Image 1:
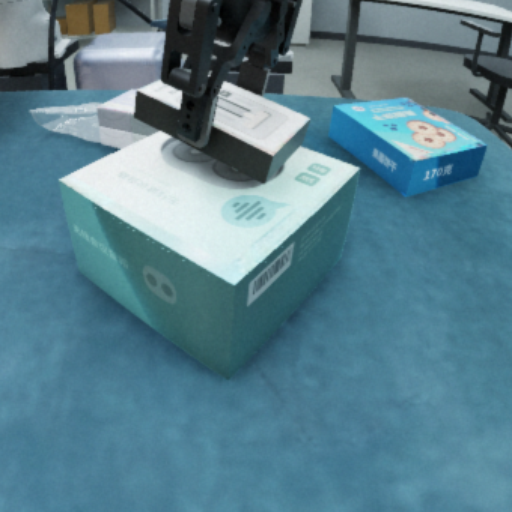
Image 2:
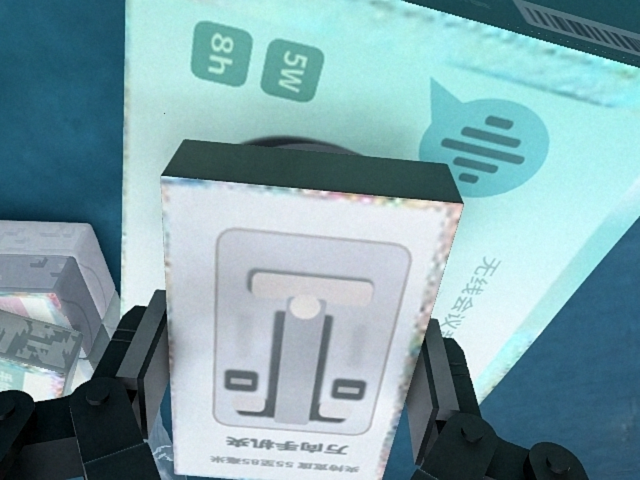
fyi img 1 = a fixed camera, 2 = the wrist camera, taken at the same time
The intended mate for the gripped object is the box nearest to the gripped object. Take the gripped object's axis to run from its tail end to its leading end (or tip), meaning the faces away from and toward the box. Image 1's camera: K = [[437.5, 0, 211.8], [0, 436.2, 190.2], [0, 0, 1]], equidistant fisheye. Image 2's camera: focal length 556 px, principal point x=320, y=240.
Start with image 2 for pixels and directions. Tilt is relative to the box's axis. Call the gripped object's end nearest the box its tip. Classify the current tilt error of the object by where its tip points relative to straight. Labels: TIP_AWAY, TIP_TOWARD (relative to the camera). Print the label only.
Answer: TIP_AWAY
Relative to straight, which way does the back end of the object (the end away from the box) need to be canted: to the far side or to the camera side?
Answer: Far side
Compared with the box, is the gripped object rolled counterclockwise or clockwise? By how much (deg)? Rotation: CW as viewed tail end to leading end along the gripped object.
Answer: 8° counterclockwise
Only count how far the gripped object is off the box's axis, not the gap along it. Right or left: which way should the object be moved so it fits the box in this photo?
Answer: right
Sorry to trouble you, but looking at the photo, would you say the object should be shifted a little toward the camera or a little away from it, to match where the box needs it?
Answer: toward
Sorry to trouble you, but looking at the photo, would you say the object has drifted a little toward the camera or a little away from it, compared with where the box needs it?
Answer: away
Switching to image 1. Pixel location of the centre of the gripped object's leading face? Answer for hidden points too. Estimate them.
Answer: x=219, y=130
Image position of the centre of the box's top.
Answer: x=213, y=172
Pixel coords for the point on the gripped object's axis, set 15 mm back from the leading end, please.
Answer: x=223, y=113
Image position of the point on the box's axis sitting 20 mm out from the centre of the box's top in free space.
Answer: x=213, y=148
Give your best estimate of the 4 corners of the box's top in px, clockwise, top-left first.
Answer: x=56, y=179, x=201, y=111, x=362, y=167, x=236, y=287
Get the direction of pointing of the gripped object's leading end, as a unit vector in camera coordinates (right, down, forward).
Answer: [-0.18, 0.78, 0.61]
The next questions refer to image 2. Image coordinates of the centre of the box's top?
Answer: x=361, y=249
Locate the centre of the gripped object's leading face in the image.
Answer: x=298, y=311
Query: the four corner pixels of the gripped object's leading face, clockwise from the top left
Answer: x=183, y=134, x=448, y=163, x=379, y=437, x=189, y=419
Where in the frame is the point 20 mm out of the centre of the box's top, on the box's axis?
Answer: x=363, y=293
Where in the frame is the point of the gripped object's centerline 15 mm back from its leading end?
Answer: x=295, y=344
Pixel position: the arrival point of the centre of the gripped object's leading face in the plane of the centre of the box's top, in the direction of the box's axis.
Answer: x=302, y=259
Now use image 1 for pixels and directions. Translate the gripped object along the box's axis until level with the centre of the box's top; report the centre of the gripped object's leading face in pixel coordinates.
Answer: x=218, y=158
